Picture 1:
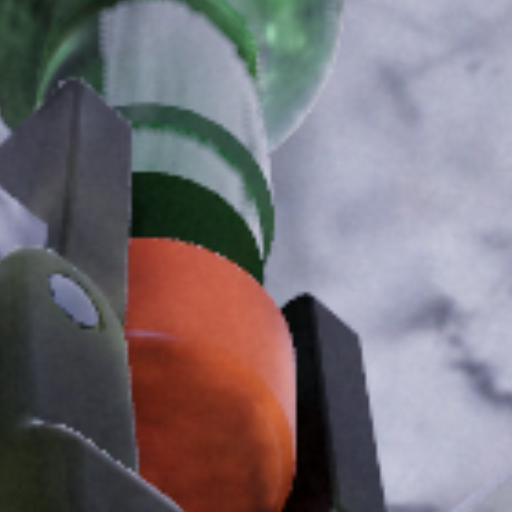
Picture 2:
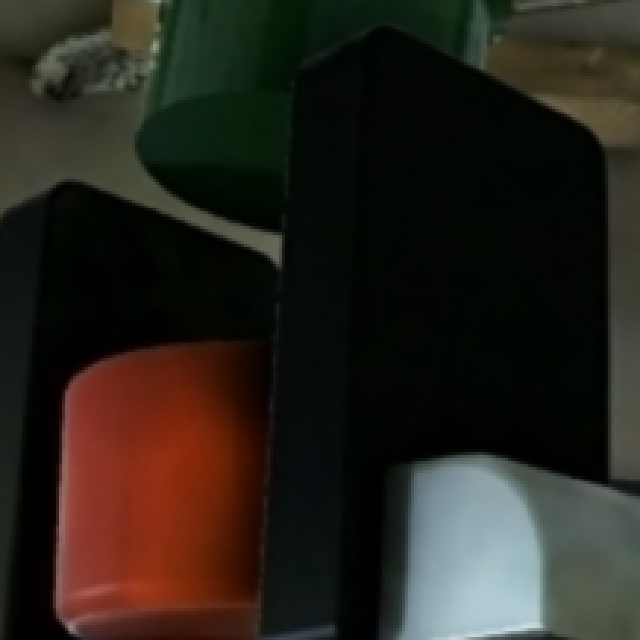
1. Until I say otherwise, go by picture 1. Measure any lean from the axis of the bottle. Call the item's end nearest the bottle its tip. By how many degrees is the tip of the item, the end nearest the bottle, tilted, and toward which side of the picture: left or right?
2° to the right
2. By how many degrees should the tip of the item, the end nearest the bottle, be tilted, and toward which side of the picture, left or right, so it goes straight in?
2° to the left
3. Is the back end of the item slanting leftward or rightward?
It slants leftward.
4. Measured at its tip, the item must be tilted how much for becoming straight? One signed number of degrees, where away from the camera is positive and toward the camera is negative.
+7°
